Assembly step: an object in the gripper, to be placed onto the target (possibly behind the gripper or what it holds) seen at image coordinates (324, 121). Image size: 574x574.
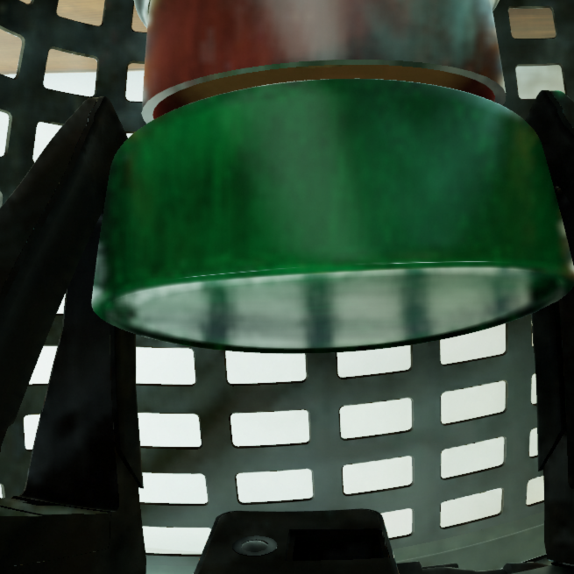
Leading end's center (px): [328, 200]
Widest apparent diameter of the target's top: 365 px
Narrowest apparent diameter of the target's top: 94 px
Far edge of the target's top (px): [326, 153]
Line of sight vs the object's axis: 68°
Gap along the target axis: 13.2 mm
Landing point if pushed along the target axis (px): [324, 118]
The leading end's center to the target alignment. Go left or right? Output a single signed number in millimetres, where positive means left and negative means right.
0.0
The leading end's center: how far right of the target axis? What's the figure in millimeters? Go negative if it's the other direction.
0.0
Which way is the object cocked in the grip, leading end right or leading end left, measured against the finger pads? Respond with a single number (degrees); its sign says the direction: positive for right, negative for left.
0
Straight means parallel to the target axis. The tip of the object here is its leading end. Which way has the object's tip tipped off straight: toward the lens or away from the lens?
Away from the lens, by 17°.
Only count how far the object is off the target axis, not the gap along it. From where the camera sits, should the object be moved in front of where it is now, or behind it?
behind
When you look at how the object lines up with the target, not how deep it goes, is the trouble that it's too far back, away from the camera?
No
